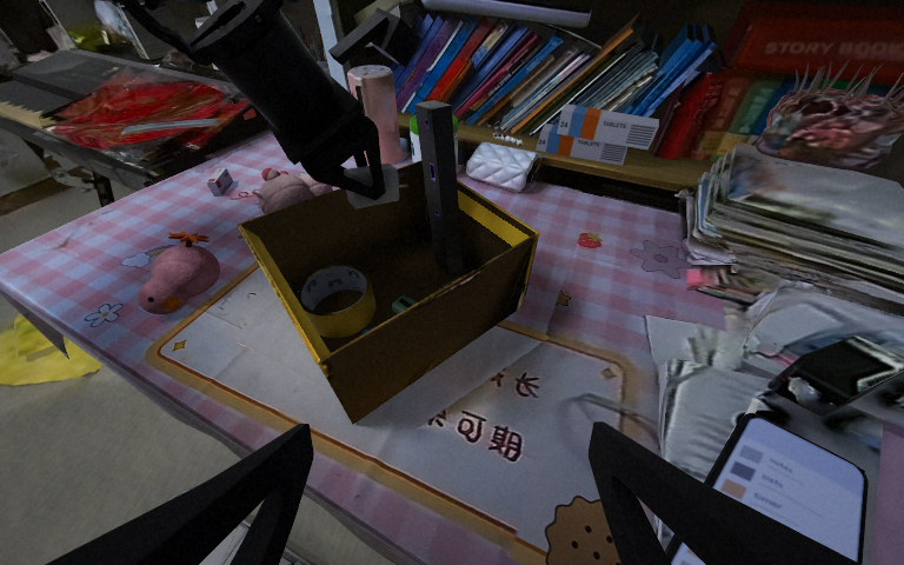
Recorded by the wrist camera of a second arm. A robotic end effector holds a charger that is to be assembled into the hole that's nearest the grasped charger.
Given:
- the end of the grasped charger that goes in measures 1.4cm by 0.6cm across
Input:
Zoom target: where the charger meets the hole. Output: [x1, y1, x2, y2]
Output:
[360, 120, 480, 240]
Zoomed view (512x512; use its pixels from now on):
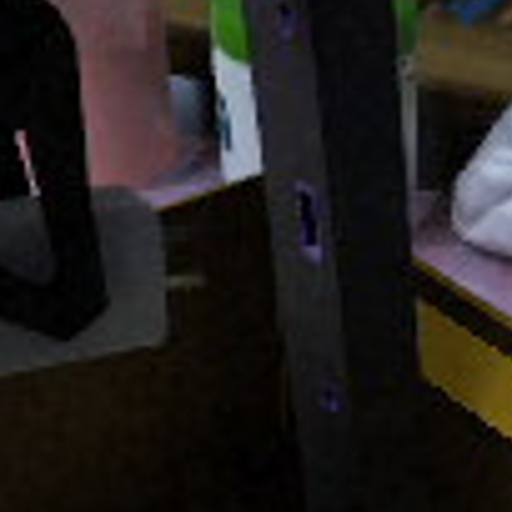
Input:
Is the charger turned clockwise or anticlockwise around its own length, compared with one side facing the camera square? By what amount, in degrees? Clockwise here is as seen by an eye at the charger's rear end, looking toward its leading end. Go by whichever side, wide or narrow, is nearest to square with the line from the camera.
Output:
Unclear from this view: somewhere between 51° clockwise and 10° clockwise. A closer look or another angle would help.
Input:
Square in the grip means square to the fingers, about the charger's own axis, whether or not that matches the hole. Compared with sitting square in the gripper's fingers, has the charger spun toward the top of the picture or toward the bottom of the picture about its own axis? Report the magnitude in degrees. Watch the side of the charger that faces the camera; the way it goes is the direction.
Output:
Unclear from this view: probably between 41° up and 0°. I'd look again from closer, or from another side.
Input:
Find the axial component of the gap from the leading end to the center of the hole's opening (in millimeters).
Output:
29.4
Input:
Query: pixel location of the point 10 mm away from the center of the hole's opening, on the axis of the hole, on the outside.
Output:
(274, 232)
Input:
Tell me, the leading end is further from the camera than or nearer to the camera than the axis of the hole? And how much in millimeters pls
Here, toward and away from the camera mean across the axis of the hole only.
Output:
Unclear from this view: probably between 3.0 mm nearer and 11.0 mm further. A closer look or another angle would help.
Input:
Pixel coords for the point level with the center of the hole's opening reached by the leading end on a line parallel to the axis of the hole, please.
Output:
(301, 225)
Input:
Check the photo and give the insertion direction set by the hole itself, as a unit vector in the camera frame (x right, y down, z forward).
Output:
[0.86, -0.37, 0.35]
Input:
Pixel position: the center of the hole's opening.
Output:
(308, 222)
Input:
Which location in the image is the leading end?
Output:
(200, 254)
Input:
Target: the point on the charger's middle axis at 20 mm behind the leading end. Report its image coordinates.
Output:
(128, 266)
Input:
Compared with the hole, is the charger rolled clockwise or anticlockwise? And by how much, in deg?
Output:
Hard to tell from this view: probably between 29° clockwise and 12° anticlockwise. A closer look or another angle would help.
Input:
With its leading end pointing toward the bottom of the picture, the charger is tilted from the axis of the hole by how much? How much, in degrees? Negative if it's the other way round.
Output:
+6
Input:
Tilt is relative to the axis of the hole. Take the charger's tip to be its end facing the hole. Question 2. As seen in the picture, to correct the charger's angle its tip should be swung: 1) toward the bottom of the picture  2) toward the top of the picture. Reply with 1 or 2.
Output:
2
